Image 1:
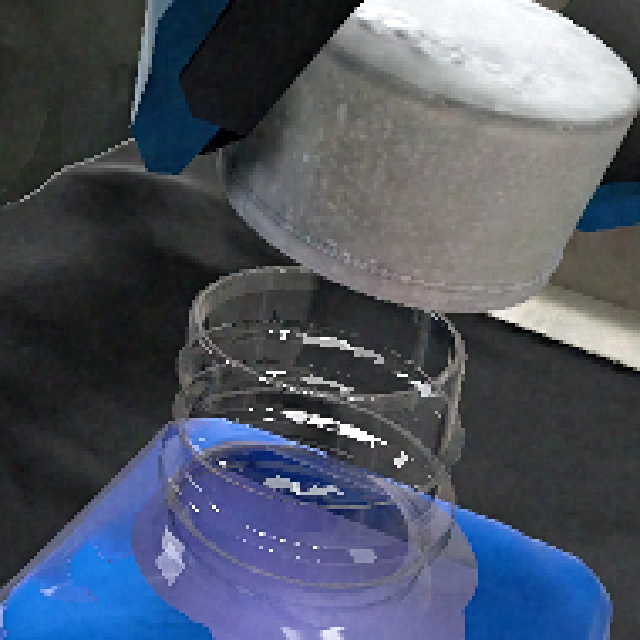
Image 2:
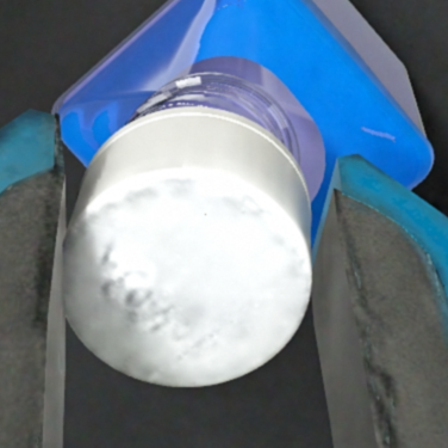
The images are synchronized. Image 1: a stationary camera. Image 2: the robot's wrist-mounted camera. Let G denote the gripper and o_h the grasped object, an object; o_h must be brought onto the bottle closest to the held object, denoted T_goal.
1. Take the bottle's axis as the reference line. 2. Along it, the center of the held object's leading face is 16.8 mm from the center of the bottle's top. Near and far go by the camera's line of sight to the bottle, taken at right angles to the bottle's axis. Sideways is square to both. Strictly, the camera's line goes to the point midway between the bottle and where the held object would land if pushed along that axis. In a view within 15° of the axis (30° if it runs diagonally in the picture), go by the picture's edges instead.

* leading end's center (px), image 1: (379, 204)
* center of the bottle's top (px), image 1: (324, 324)
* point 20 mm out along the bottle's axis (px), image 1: (351, 182)
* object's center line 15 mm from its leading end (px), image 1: (429, 98)
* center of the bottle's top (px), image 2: (190, 184)
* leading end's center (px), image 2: (195, 213)
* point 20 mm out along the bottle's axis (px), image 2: (168, 216)
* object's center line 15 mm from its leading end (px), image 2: (188, 257)
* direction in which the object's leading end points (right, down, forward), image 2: [-0.05, -0.36, 0.93]
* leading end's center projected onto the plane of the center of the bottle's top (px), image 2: (211, 187)
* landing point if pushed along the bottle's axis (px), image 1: (355, 322)
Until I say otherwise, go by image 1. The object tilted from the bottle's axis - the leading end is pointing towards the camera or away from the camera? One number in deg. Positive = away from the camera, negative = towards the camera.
5
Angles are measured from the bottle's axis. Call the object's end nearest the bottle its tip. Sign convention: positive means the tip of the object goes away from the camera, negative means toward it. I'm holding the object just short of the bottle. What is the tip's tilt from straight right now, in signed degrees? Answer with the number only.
5
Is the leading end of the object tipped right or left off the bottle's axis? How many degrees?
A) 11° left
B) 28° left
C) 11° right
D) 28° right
A
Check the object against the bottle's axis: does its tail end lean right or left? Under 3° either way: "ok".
right
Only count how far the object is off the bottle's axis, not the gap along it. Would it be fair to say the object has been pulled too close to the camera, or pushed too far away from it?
pushed
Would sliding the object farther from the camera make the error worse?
Yes
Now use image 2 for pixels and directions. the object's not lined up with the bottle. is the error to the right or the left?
to the right
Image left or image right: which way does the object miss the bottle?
Image right
